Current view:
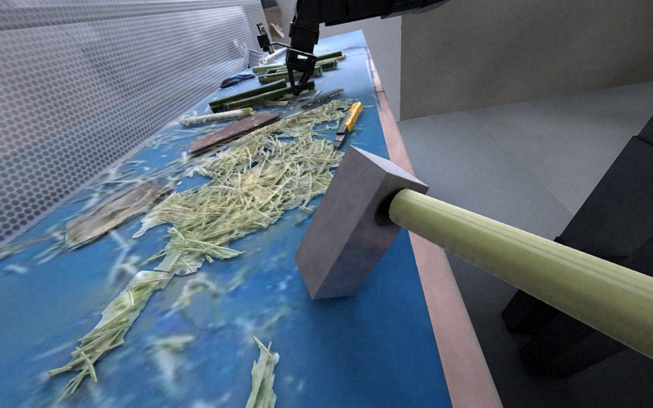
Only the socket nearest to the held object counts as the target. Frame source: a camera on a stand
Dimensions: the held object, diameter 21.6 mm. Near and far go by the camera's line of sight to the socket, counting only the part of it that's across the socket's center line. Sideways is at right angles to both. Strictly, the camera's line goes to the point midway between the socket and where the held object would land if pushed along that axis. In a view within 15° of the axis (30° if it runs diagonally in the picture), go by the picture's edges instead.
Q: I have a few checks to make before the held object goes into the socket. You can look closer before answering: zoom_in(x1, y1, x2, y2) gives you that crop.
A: zoom_in(360, 140, 570, 350)
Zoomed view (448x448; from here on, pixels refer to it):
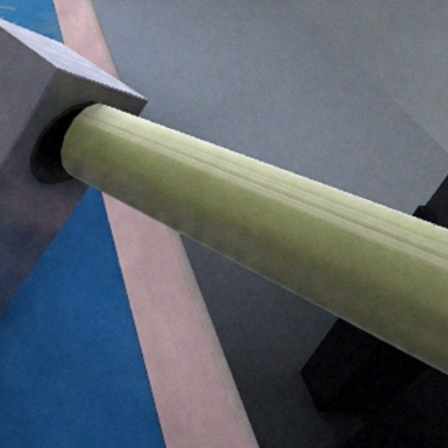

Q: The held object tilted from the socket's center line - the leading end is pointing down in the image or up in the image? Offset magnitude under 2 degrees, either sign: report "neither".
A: down

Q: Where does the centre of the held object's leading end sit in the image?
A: (88, 140)

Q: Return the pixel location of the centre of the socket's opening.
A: (71, 144)

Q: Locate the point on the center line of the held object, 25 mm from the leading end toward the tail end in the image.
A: (172, 177)

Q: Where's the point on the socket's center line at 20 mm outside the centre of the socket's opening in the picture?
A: (121, 188)

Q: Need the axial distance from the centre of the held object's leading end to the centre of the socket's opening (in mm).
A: 3.2

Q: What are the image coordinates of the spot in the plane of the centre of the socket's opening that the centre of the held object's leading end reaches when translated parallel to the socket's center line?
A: (80, 134)

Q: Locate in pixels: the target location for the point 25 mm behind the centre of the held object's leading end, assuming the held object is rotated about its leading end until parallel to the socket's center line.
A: (156, 197)

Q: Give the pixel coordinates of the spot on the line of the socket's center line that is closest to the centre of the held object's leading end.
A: (79, 151)
